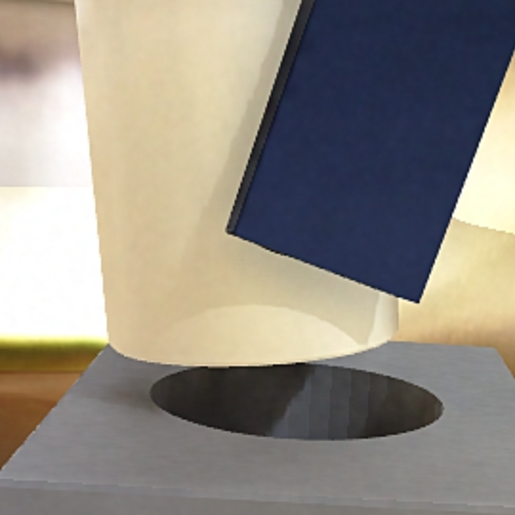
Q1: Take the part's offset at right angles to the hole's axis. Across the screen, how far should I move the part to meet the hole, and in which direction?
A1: 6.7 mm to the right
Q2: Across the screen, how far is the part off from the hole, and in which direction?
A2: 6.7 mm to the left
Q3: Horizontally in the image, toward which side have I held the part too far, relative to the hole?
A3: The left.
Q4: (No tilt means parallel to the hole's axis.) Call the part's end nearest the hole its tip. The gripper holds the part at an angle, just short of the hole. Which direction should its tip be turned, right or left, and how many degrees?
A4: Left, 6 degrees
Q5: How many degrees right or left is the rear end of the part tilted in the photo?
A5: 6° left.
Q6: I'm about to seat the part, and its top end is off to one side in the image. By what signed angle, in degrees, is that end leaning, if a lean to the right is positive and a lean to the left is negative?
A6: -6°
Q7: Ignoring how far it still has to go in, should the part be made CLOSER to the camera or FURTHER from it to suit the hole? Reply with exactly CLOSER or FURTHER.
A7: CLOSER
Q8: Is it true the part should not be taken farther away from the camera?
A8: Yes
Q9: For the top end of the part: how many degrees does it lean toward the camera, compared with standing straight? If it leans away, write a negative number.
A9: -2°
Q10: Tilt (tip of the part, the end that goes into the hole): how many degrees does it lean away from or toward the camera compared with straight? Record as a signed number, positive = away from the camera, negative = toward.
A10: -2°
